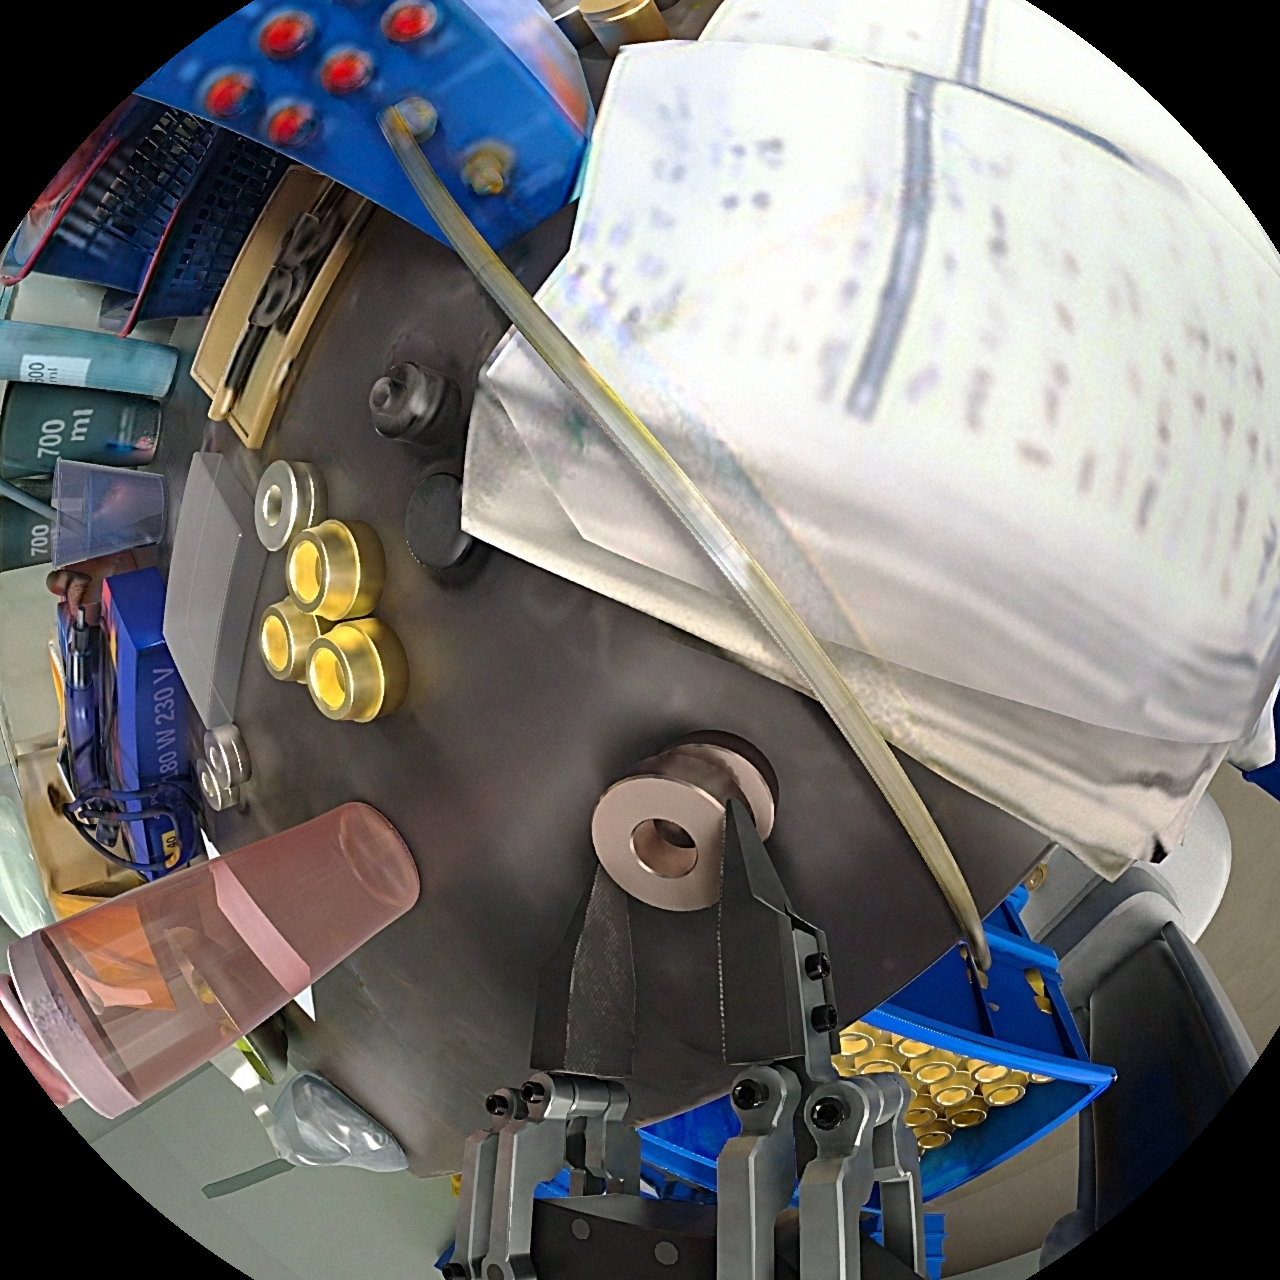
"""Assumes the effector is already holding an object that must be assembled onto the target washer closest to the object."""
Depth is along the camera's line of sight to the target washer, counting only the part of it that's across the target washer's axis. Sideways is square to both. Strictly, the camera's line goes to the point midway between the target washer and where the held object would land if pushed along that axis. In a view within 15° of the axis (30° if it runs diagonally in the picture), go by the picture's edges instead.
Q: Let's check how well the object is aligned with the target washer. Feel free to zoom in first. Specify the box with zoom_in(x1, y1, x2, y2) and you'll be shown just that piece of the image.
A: zoom_in(520, 660, 840, 980)
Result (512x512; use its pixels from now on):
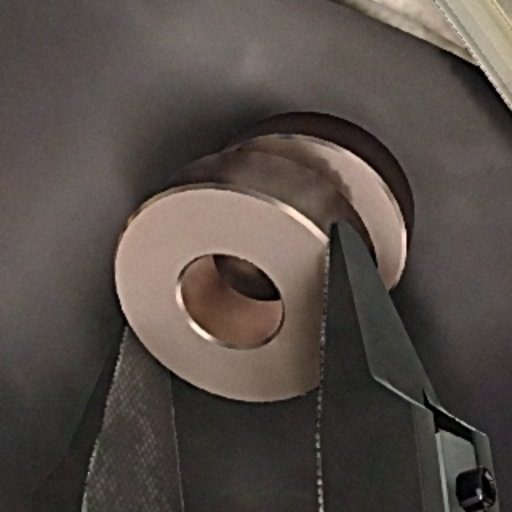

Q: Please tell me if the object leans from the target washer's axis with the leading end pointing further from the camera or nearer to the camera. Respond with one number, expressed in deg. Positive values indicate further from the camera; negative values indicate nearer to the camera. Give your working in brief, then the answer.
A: Leading end at [258, 259]
10 mm back along its center line: [237, 291]
If it were straight, that would be at [240, 289]
The difference has a component of 2.9 px further from the camera
At about 5.27 px/mm, that's 2.9 / 5.27 = 0.6 mm
Its back end leans asin(0.6 / 10) = 3° that way, so its leading end points nearer to the camera
=> -3

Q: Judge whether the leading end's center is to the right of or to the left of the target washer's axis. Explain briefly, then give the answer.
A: Leading end at [258, 259], target washer at [292, 241]
Gap along the axis ≈ 10.4 mm
Pushed straight on, it lands at [276, 232]
Its miss has a component of 18.5 px to the left
Scale that way ≈ 5.7 px/mm
Offset = 18.5 / 5.7 = 3.2 mm
=> left

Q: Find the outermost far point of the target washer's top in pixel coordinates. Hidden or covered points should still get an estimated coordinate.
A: [244, 319]

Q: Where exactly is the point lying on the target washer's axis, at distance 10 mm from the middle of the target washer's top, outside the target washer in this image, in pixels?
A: [276, 268]
